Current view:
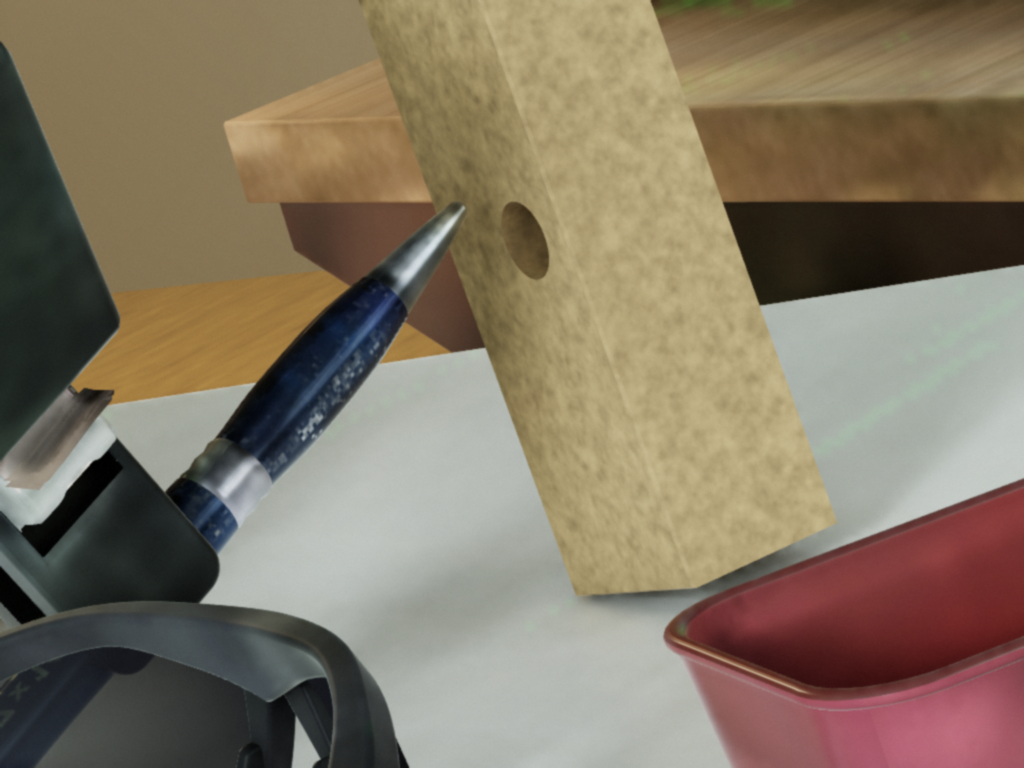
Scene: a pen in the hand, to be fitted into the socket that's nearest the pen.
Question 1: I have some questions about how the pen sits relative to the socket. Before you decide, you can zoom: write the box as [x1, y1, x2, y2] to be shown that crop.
[250, 40, 660, 450]
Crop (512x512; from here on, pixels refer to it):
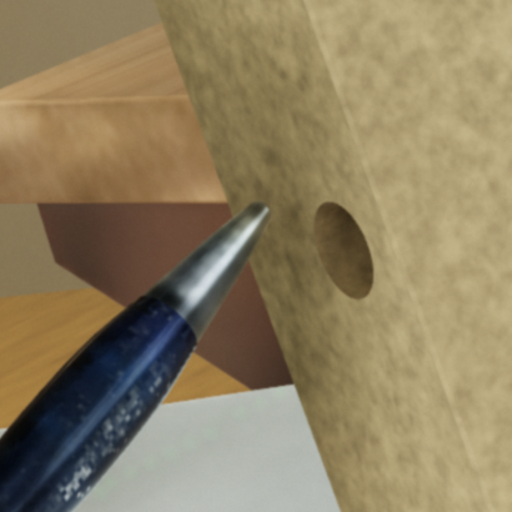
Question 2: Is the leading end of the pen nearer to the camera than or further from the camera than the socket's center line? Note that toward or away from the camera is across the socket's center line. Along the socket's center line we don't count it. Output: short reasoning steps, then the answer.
Leading end at [264, 207], socket at [343, 250]
Gap along the axis ≈ 6.1 mm
Pushed straight in, it lands at [308, 190]
Its miss has a component of 10.7 px further from the camera
Scale that way ≈ 4.15 px/mm
Offset = 10.7 / 4.15 = 2.6 mm
=> Further
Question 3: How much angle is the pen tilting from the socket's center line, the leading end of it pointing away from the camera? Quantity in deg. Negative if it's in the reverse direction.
0
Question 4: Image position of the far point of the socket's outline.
[320, 259]
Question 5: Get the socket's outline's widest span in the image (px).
103
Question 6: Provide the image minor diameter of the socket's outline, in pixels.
49
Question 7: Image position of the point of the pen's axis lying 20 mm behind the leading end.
[160, 330]
